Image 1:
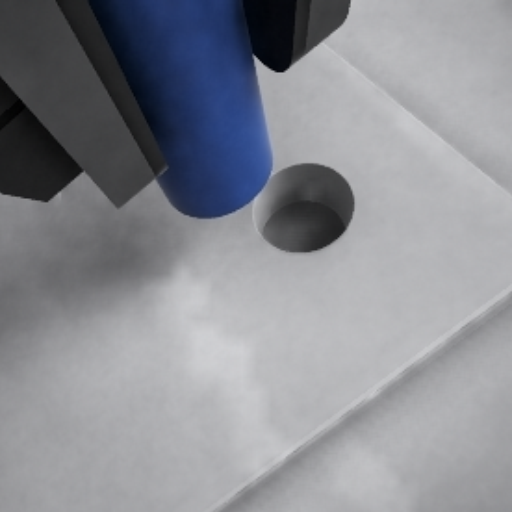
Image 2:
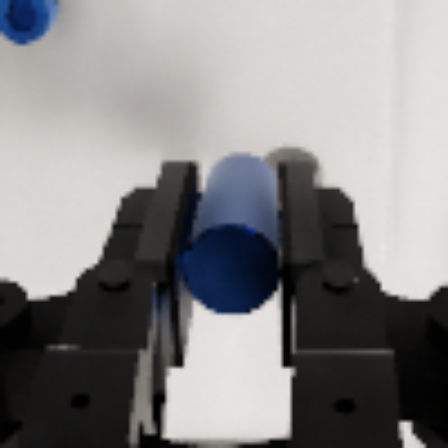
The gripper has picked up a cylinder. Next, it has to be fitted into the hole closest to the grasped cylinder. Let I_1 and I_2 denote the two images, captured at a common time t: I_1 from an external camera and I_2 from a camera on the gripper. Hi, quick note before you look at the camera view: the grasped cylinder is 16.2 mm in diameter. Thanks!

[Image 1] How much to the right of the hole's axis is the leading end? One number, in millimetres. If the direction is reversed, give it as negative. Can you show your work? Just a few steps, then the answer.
Leading end at [216, 170], hole at [301, 206]
Gap along the axis ≈ 18.0 mm
Pushed straight in, it lands at [235, 225]
Its miss has a component of 69.1 px to the left
Scale that way ≈ 5.8 px/mm
Offset = 69.1 / 5.8 = 11.9 mm
Answer: -11.9
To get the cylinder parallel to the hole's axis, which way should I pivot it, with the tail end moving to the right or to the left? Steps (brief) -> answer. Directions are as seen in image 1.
Leading end at [216, 170]
20 mm back along its center line: [168, 48]
If it were straight, that would be at [179, 60]
The difference has a component of 10.1 px to the left
At about 9.84 px/mm, that's 10.1 / 9.84 = 1.0 mm
Its tail end leans asin(1.0 / 20) = 3° that way, so its leading end points to the right
Answer: Right
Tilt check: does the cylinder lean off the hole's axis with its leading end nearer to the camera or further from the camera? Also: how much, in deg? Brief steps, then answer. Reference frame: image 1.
If it were straight, the cylinder would be seen about 34° from end-on
It's seen about 40° from end-on
Its tail end leans 40 - 34 = 6° further from the camera, so its leading end points nearer to the camera
Answer: Nearer, 6°
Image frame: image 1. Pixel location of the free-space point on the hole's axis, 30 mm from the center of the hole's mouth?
[299, 78]
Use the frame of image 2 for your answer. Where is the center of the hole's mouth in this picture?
[289, 178]
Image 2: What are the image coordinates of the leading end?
[241, 187]
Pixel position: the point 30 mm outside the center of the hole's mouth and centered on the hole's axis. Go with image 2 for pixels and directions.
[291, 232]
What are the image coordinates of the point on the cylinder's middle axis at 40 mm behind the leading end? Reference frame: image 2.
[234, 252]
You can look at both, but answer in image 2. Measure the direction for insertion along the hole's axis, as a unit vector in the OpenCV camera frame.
[0.03, -0.25, 0.97]
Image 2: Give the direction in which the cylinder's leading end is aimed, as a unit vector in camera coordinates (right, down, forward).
[0.02, -0.14, 0.99]
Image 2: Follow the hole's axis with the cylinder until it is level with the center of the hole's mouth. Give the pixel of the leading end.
[244, 159]
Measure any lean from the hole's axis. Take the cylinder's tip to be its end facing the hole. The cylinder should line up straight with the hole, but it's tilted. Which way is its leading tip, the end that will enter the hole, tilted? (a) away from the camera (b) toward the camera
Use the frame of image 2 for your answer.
a
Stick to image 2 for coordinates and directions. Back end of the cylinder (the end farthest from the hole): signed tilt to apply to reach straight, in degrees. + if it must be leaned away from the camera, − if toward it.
6°
